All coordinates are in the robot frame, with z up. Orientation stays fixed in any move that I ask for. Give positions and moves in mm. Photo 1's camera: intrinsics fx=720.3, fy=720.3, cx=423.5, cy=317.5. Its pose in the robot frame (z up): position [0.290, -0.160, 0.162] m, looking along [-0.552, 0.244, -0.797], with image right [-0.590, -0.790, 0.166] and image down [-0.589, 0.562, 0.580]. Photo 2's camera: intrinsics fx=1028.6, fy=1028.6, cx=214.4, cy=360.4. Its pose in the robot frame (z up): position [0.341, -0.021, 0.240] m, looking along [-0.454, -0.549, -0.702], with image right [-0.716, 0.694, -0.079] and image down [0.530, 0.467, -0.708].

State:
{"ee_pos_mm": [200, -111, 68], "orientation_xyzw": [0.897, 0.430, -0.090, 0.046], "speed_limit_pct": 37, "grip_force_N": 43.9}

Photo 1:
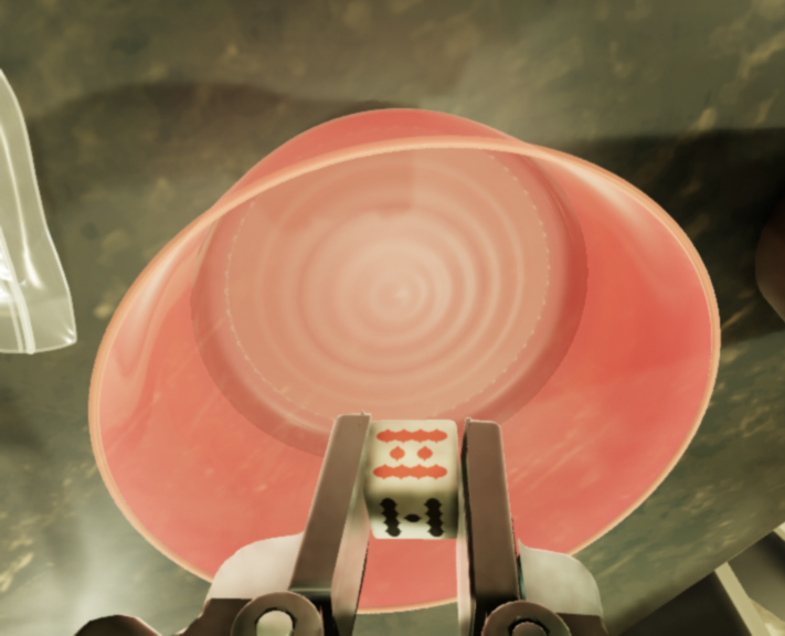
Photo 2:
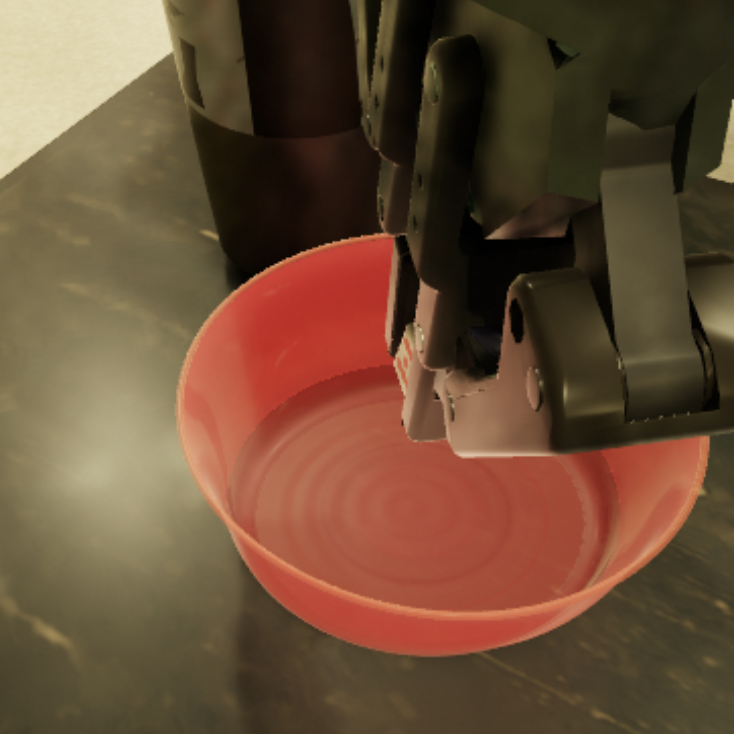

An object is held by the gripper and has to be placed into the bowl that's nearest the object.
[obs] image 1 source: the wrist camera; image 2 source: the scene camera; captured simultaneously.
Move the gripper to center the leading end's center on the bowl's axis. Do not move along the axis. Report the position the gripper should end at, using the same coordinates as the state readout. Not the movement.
[199, -112, 68]
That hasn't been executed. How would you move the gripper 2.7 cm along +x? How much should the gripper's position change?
[27, 0, 0]
